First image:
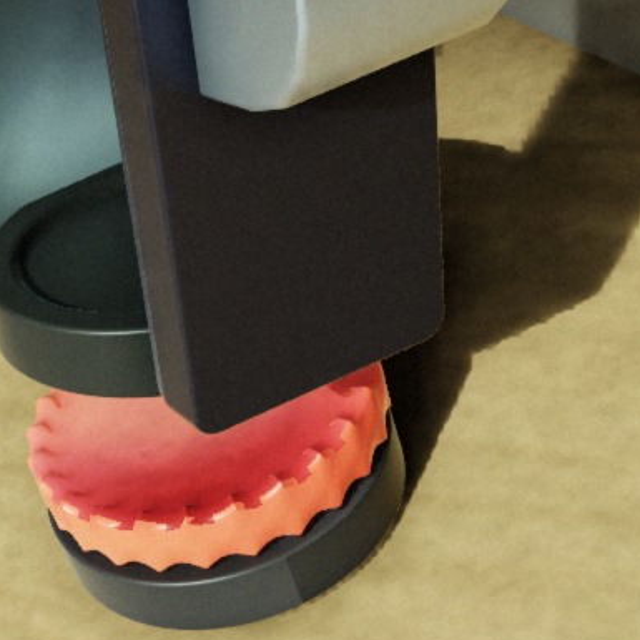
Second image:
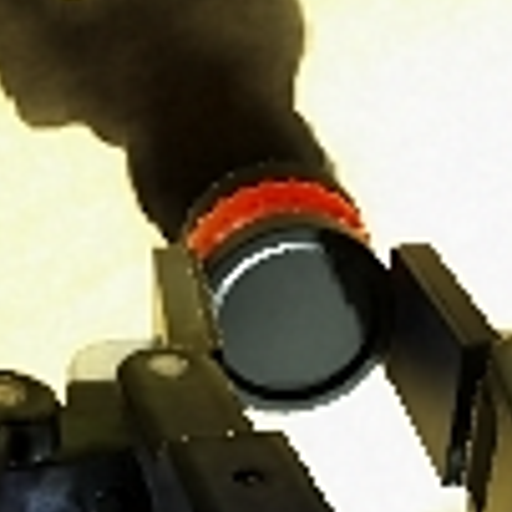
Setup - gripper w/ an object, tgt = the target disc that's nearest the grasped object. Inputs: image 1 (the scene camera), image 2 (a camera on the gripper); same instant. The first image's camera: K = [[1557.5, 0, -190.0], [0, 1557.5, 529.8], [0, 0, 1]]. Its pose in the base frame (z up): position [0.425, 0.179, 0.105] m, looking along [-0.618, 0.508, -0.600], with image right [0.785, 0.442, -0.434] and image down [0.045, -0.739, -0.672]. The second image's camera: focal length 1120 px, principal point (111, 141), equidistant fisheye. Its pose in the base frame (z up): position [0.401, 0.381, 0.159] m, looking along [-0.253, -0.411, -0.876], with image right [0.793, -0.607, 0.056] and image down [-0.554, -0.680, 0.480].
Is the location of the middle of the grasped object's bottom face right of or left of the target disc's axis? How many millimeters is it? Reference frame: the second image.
0.3 mm left
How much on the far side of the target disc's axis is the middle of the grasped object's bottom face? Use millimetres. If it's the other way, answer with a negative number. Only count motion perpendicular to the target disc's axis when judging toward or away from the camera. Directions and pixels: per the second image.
-2.4
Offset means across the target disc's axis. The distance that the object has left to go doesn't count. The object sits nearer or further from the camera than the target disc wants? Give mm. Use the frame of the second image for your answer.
Nearer, 2.4 mm.
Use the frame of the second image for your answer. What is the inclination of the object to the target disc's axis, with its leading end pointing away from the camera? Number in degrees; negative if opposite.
11
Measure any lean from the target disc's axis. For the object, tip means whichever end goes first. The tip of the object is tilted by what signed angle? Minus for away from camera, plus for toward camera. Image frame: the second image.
-11°
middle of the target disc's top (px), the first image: (191, 393)
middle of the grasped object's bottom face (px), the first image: (175, 295)
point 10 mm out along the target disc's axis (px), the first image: (158, 309)
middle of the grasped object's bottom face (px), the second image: (288, 306)
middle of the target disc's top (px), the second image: (282, 281)
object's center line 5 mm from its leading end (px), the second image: (293, 320)
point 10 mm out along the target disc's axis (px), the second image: (294, 319)
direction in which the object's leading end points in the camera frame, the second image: [-0.03, -0.30, 0.95]
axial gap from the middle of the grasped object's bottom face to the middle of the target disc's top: 9.4 mm
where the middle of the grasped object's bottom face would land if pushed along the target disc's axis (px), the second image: (277, 271)
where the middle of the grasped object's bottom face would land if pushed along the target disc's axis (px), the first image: (205, 375)
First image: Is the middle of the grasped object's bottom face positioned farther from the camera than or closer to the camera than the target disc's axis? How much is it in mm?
1.7 mm farther
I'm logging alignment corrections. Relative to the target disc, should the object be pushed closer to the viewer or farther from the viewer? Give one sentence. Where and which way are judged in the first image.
It should be pushed closer to the viewer.
